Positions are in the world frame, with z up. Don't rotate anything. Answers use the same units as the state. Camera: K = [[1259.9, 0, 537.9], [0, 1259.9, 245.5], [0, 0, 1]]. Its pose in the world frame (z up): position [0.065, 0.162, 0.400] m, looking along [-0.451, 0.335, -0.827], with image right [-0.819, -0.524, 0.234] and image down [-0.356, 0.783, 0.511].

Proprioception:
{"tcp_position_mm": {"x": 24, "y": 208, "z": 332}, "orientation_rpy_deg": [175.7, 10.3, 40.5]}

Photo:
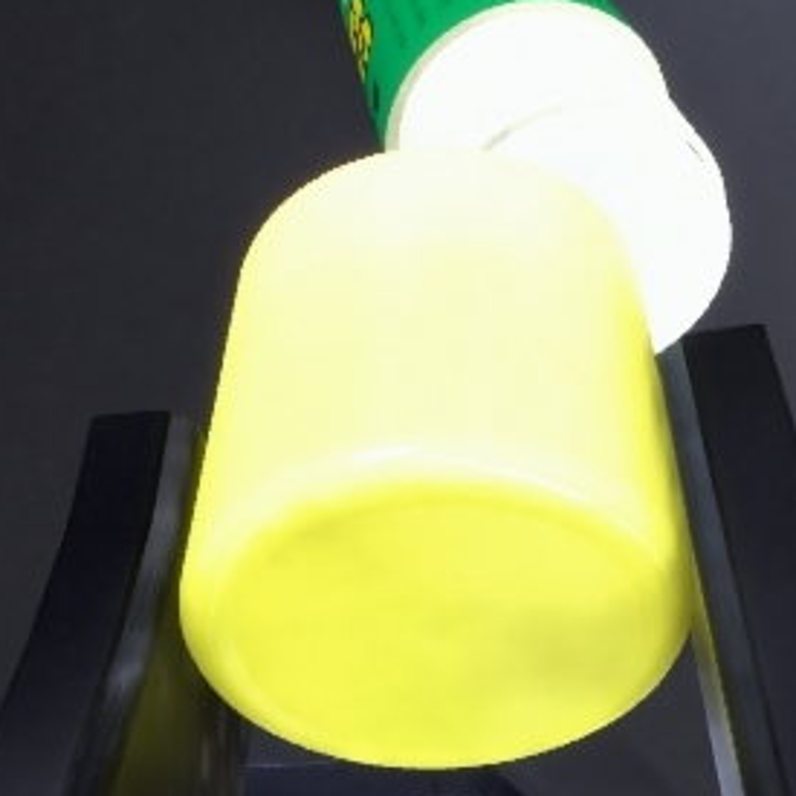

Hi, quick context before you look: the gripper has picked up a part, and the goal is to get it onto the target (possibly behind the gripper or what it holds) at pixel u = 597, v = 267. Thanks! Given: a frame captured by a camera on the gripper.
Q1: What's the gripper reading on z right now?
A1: 332

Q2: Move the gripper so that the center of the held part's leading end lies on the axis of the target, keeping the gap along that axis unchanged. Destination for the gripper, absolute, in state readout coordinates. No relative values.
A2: {"x": 10, "y": 203, "z": 332}

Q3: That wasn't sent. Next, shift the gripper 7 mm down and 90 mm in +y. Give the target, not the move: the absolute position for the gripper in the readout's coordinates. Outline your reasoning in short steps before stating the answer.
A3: Now at {"x": 24, "y": 208, "z": 332}
Move by {"x": 0, "y": 90, "z": -7}
x: 24 + 0 = 24
y: 208 + 90 = 298
z: 332 - 7 = 325
Answer: {"x": 24, "y": 298, "z": 325}
